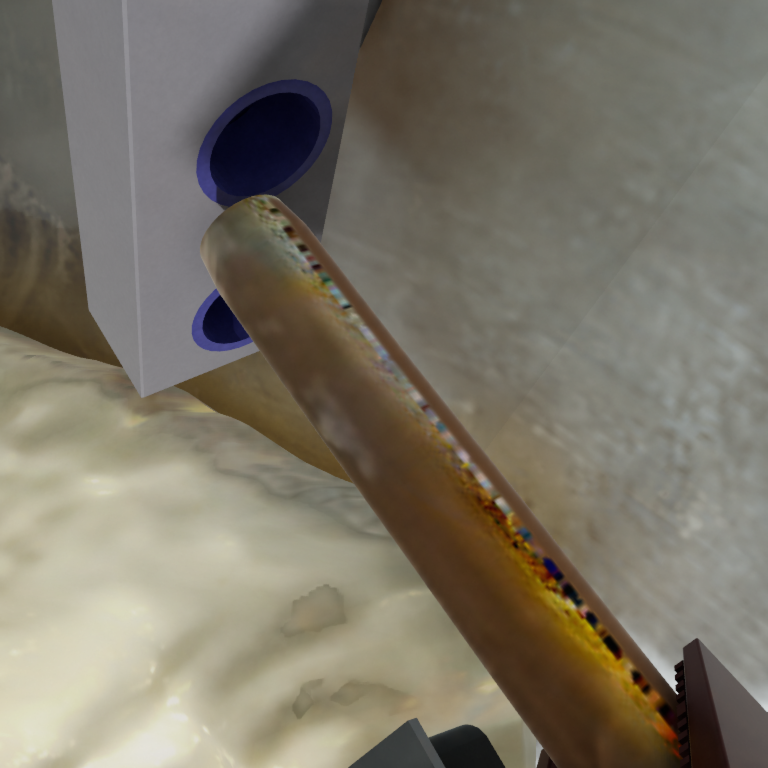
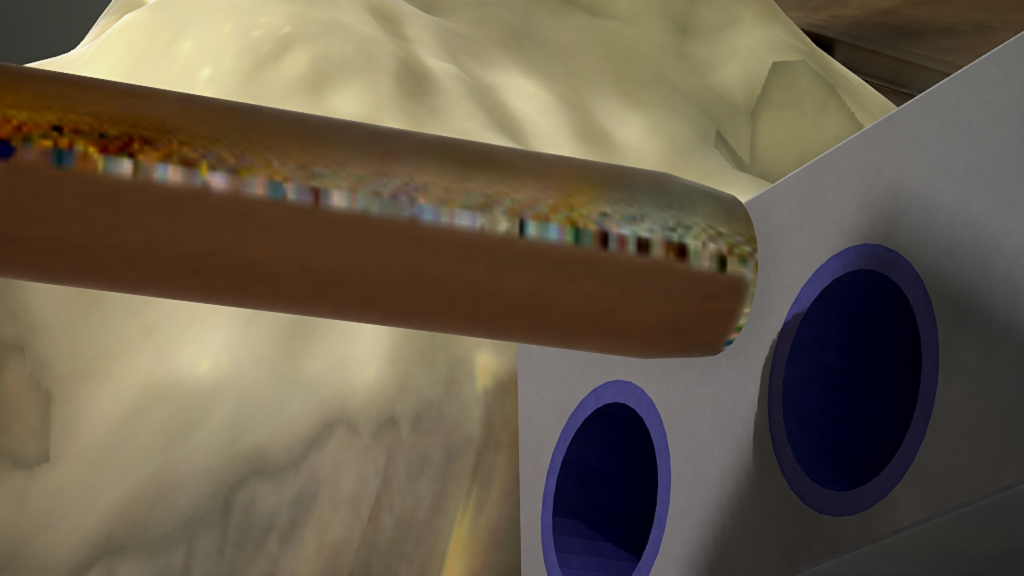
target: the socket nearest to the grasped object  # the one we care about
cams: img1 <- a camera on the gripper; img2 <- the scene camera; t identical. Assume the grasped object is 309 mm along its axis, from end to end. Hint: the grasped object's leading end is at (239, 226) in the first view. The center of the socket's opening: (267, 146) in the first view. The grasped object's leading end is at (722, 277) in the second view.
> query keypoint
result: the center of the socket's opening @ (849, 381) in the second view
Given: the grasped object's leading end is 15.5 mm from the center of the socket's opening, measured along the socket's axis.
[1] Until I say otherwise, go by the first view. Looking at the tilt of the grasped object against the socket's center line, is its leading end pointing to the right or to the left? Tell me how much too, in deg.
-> Left, 1°
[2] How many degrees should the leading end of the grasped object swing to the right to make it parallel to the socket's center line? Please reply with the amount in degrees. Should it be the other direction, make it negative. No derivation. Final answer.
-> 1
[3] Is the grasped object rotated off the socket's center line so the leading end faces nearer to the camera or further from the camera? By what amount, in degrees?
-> Nearer, 3°
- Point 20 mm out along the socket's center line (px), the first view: (306, 197)
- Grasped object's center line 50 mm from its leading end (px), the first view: (351, 373)
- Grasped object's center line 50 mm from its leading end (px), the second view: (414, 235)
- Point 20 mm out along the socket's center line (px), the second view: (734, 359)
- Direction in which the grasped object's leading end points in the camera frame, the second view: [0.88, 0.12, 0.46]
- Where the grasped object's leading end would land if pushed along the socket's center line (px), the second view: (808, 295)
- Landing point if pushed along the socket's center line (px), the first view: (210, 186)
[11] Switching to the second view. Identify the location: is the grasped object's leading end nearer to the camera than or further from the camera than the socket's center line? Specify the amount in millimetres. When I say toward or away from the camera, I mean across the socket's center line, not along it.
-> Further, 14.2 mm
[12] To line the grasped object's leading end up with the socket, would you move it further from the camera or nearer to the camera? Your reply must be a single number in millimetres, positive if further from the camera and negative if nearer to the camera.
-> -14.2
